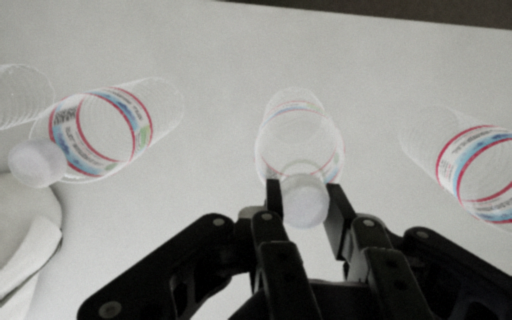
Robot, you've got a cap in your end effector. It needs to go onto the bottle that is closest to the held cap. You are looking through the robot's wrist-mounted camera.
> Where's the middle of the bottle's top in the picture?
(303, 190)
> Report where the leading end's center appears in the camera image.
(300, 197)
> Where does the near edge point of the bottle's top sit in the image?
(300, 171)
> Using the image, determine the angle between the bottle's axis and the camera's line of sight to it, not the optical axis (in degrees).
26.3
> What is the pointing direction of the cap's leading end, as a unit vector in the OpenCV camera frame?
[0.03, -0.34, 0.94]
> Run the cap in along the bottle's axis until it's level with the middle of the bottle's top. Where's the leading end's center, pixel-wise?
(300, 195)
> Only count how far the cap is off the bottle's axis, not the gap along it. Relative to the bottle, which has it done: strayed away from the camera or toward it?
away
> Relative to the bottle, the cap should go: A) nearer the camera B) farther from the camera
A
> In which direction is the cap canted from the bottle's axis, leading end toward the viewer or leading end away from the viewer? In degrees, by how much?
0.3 degrees away
